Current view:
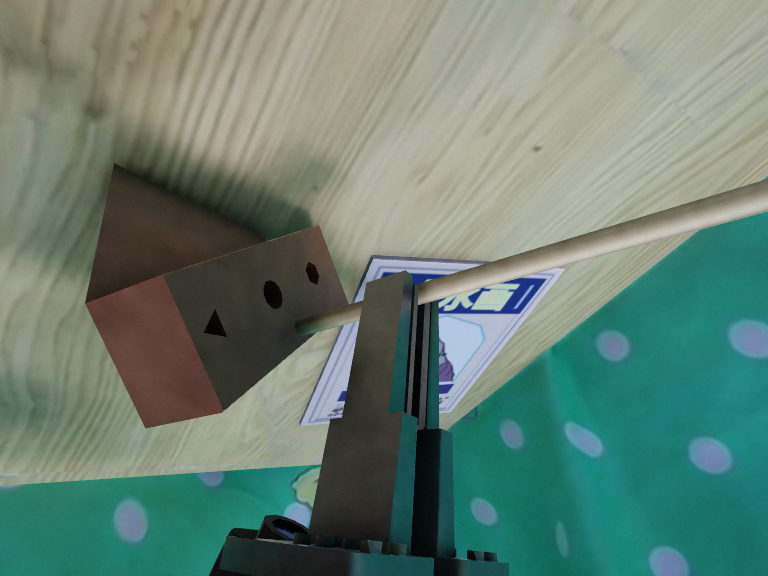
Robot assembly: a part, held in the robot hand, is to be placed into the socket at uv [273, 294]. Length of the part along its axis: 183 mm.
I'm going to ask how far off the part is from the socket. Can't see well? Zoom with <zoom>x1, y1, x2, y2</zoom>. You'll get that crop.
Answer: <zoom>210, 240, 380, 410</zoom>
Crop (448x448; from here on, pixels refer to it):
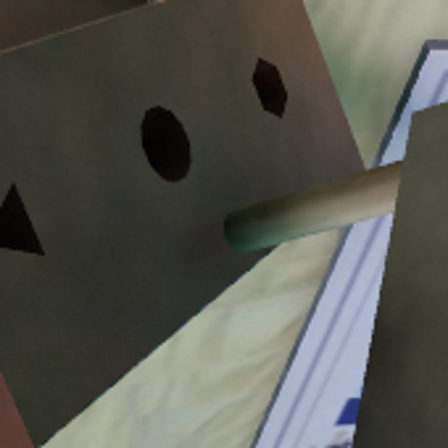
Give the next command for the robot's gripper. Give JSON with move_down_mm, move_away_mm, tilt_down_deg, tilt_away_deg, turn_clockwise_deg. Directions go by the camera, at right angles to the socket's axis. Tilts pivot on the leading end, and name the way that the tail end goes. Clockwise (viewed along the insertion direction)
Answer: {"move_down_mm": -14.8, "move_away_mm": -5.1, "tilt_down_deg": 1, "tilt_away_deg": 13, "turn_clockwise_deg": 0}
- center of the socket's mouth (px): [166, 144]
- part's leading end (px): [236, 232]
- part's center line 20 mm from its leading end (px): [339, 203]
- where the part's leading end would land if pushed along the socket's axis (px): [215, 237]
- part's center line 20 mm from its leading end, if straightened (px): [357, 199]
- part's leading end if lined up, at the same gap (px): [188, 137]
